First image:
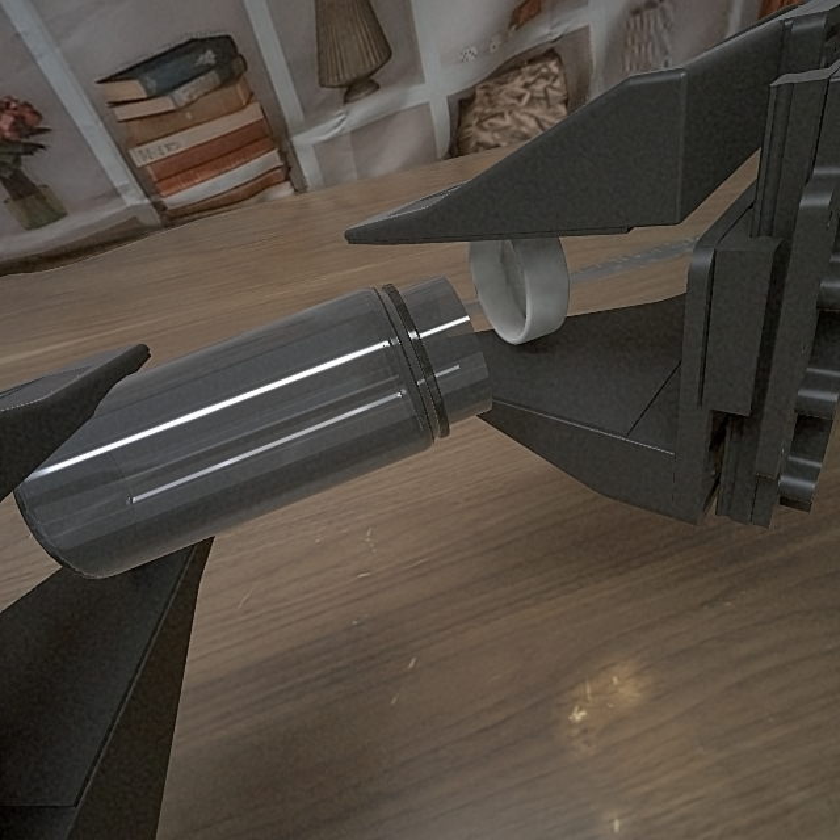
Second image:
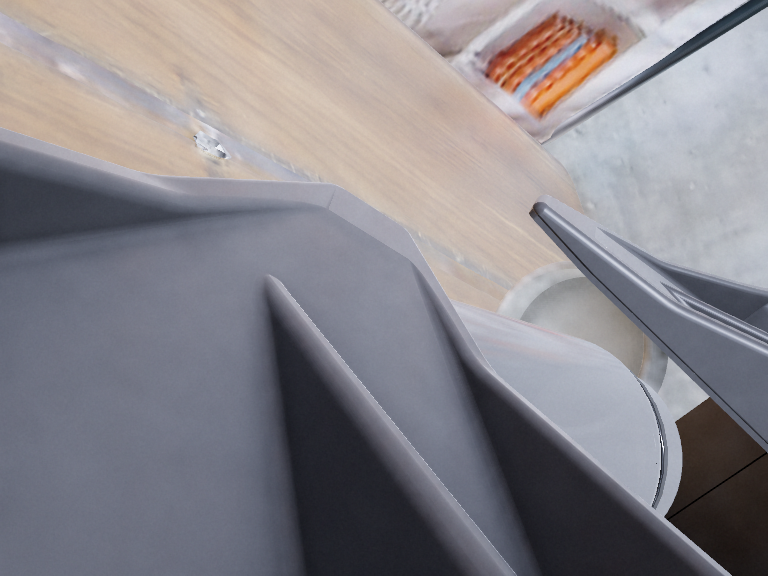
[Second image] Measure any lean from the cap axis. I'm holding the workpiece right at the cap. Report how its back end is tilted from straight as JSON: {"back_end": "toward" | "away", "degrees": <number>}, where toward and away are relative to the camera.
{"back_end": "away", "degrees": 6}
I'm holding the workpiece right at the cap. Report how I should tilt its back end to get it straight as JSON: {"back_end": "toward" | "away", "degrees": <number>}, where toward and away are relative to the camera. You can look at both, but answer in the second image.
{"back_end": "toward", "degrees": 6}
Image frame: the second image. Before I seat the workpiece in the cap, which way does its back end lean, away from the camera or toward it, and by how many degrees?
Away from the camera, by 6 degrees.
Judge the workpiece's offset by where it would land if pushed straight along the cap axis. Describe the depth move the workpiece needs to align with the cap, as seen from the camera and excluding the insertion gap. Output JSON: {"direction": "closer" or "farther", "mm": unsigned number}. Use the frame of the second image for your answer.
{"direction": "farther", "mm": 18.1}
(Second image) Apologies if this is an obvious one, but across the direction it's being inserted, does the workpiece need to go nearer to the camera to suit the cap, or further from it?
further
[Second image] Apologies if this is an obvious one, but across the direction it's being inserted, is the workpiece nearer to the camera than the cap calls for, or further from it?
nearer
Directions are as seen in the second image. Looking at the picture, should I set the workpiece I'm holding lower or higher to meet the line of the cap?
higher
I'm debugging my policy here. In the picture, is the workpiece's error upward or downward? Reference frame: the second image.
Downward
